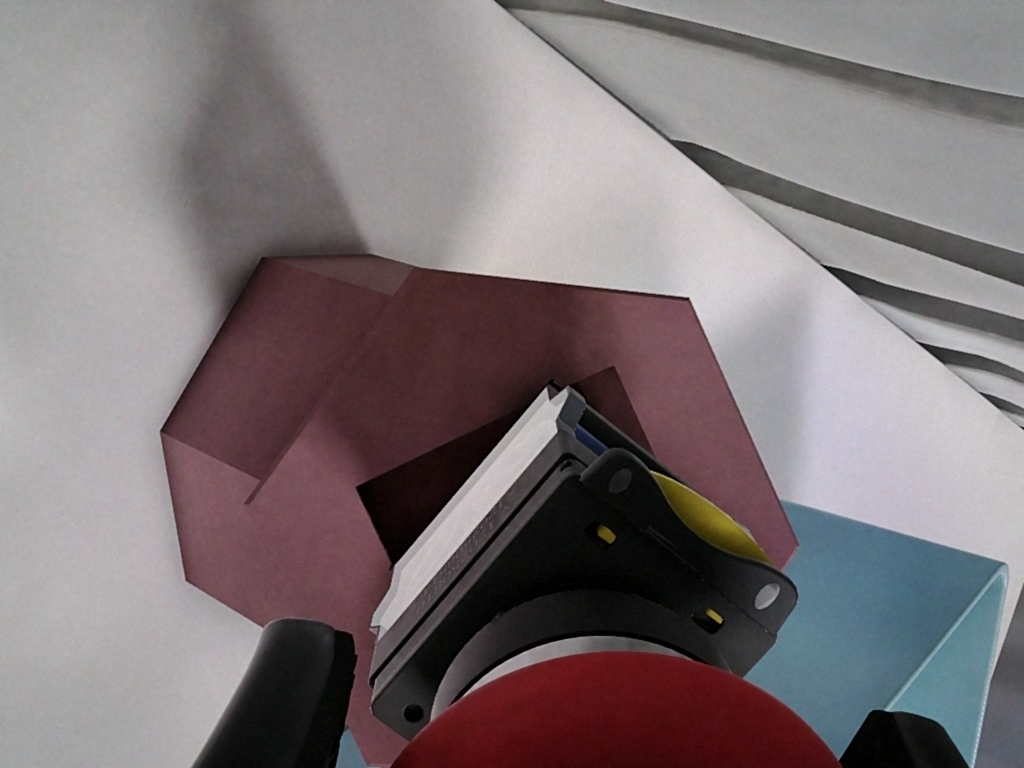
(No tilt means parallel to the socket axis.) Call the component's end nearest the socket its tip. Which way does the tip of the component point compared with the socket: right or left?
Right

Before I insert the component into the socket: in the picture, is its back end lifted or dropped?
Dropped

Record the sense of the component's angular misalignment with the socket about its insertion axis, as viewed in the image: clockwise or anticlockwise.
anticlockwise

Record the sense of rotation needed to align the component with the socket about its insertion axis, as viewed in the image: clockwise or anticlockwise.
clockwise
